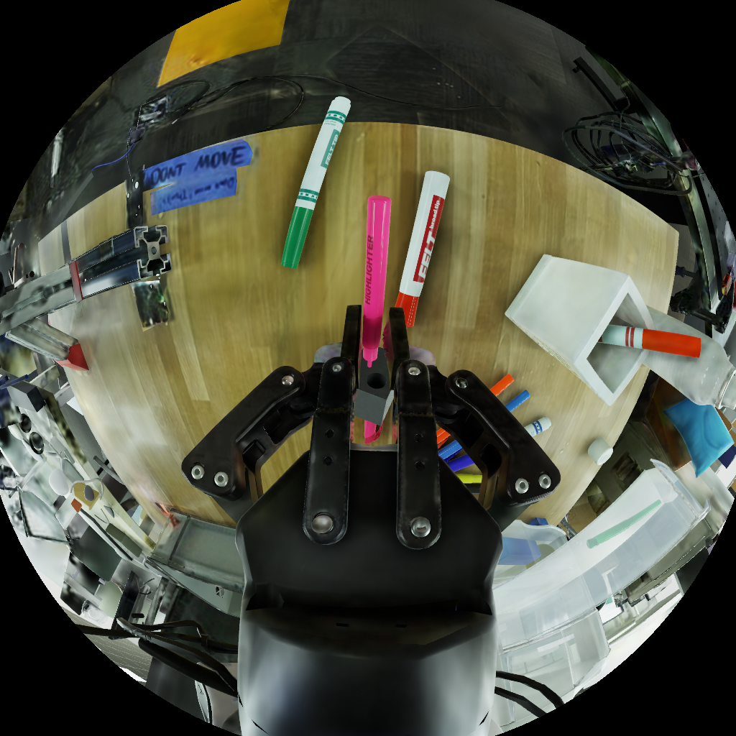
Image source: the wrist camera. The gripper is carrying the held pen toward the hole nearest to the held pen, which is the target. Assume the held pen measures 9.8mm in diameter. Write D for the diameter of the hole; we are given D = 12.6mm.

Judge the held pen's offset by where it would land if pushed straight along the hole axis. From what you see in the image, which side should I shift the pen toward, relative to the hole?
The right
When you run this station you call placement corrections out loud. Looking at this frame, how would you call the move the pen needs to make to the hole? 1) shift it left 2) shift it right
2
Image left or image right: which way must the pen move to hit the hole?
Image right
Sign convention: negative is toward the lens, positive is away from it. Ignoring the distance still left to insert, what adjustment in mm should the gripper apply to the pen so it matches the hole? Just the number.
-2
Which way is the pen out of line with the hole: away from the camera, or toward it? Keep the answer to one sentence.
It is out of line away from the camera.
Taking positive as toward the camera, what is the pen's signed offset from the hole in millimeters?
-2 mm
